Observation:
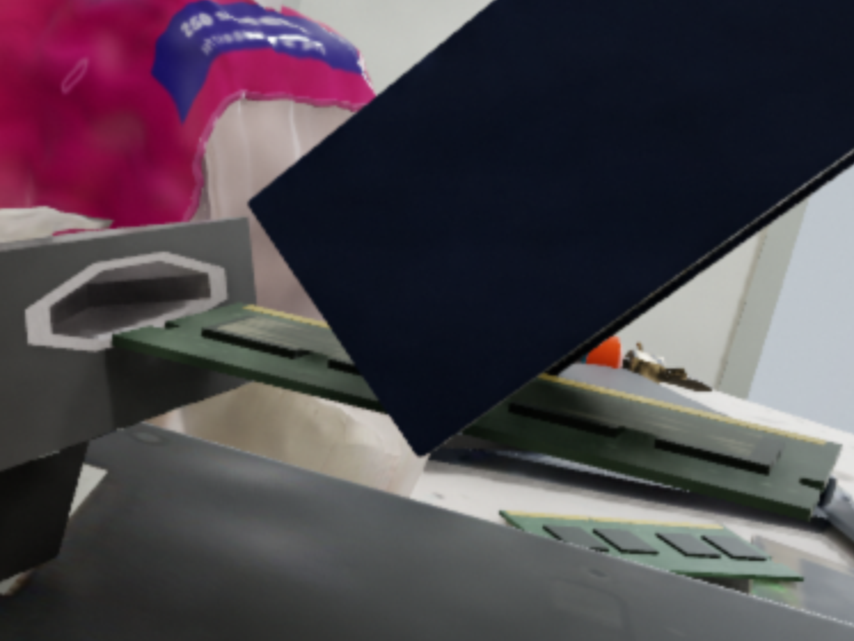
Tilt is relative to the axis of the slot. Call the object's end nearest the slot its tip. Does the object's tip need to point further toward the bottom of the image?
Yes
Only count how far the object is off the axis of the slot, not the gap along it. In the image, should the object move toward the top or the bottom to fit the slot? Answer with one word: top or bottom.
top
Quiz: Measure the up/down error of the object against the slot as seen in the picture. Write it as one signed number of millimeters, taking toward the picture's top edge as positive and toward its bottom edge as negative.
-3 mm
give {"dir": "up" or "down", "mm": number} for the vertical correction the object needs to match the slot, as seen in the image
{"dir": "up", "mm": 3}
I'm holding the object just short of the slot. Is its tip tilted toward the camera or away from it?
Toward the camera.
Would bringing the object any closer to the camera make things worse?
No
